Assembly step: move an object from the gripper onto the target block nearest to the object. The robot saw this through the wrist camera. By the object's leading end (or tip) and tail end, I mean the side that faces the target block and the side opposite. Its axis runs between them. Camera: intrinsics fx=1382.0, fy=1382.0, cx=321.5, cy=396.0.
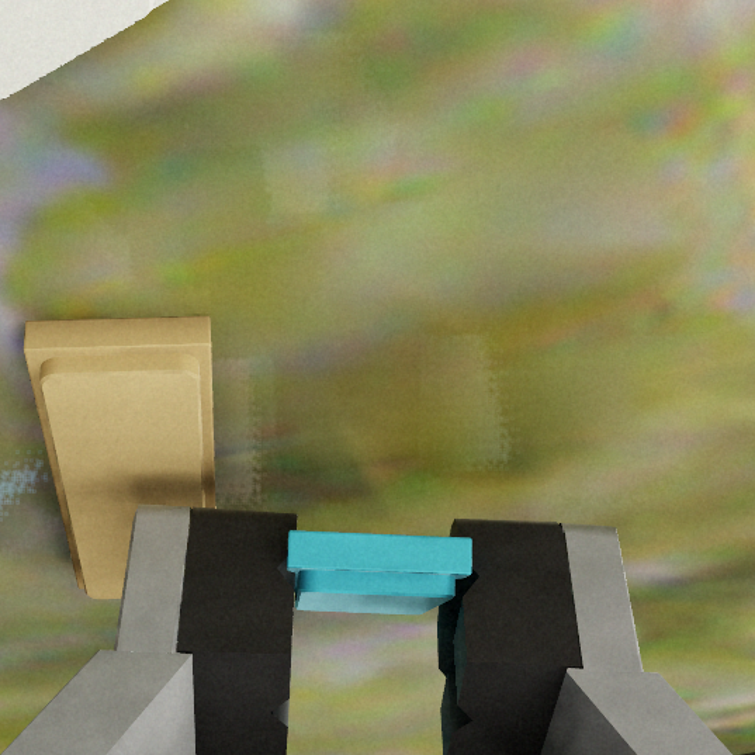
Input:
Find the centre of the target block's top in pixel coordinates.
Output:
(135, 501)
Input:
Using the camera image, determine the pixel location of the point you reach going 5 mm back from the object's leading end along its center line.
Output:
(367, 603)
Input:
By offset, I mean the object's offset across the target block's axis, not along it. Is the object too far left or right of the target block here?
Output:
right
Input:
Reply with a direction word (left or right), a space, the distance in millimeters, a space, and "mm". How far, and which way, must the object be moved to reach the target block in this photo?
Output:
left 22.5 mm
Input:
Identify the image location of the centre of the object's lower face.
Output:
(368, 551)
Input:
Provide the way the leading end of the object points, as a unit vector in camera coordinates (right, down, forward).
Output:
[0.04, -0.98, 0.21]
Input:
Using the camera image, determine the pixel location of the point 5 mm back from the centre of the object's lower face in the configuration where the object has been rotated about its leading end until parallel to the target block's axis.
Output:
(373, 598)
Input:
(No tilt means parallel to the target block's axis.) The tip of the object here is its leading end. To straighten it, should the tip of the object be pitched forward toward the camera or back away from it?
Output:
The tip should be pitched back away from the camera.
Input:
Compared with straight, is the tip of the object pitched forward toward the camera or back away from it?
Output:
The tip is pitched forward toward the camera.
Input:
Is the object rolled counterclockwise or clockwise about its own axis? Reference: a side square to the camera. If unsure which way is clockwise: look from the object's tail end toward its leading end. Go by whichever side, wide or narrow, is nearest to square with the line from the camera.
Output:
clockwise
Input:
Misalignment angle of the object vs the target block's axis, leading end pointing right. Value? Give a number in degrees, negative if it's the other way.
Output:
6
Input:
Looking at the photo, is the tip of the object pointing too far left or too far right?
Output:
It's pointing too far right.
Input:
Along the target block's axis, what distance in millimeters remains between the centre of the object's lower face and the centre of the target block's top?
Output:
6.6 mm
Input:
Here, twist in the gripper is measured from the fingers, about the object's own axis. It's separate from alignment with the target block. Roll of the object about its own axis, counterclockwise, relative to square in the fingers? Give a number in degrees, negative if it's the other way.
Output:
0
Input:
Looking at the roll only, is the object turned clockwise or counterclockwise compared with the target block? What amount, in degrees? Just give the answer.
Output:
1 degree counterclockwise
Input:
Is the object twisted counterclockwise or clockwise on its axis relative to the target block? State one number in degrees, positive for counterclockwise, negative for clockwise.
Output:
1
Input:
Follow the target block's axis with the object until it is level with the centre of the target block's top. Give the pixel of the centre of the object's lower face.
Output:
(362, 491)
